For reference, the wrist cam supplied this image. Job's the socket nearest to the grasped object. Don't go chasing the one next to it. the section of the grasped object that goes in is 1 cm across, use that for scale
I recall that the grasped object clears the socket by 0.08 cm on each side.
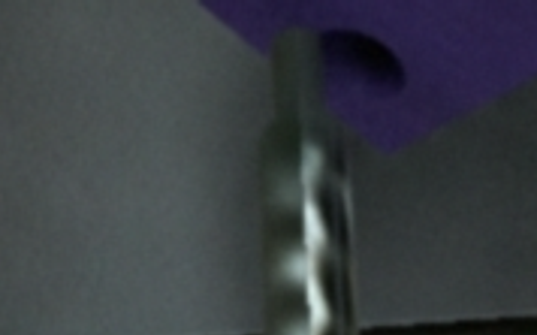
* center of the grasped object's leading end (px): (296, 44)
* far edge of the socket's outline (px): (344, 91)
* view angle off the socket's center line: 56 deg
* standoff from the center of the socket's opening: 3.0 mm
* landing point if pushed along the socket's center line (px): (307, 23)
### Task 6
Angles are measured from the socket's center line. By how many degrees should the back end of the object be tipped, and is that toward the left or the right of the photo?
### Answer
26°, toward the left.
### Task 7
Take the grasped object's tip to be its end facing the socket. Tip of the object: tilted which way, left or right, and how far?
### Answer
26° to the left
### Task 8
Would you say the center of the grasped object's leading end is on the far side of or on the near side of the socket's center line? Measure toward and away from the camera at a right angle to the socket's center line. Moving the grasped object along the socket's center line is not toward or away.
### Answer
near side
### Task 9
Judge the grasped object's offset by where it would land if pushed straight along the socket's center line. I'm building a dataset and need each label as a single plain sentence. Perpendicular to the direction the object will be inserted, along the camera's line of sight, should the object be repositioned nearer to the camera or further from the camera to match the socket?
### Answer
It should be repositioned further from the camera.
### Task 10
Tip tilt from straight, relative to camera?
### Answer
8° away from the camera.
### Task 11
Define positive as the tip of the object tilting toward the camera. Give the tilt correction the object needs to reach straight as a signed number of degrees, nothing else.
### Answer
8
